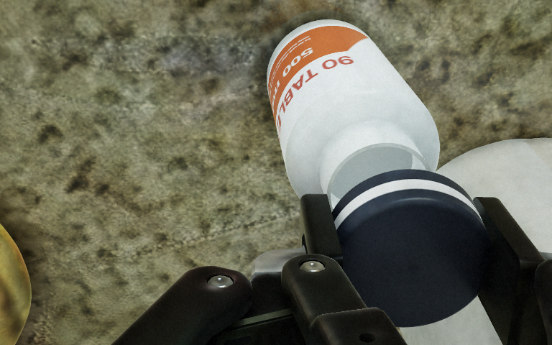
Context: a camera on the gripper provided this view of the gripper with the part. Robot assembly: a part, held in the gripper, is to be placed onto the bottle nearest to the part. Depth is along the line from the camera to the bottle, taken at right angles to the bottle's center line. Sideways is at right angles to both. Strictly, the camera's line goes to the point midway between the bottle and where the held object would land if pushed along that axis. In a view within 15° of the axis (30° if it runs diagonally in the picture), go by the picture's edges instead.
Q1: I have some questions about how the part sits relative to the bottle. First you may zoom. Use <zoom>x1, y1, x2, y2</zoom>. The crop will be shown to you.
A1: <zoom>280, 60, 540, 320</zoom>
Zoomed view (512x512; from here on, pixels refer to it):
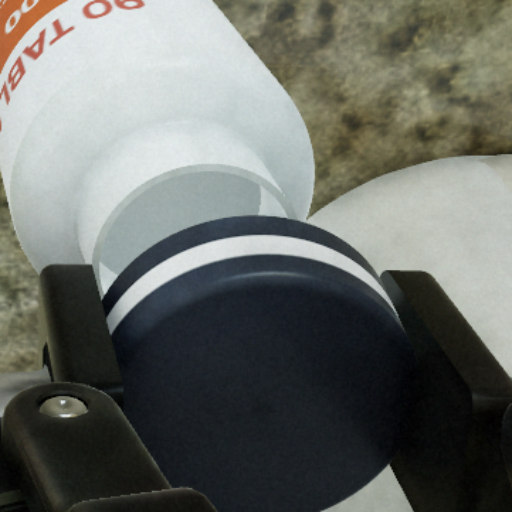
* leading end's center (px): (239, 343)
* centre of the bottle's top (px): (197, 259)
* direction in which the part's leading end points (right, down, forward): [0.00, -0.50, 0.87]
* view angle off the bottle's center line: 33°
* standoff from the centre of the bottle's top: 22.9 mm
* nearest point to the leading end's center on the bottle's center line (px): (238, 344)
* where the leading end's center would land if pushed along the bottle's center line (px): (198, 259)
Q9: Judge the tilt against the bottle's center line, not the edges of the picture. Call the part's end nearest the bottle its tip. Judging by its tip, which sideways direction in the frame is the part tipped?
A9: Right
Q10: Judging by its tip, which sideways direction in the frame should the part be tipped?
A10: Left
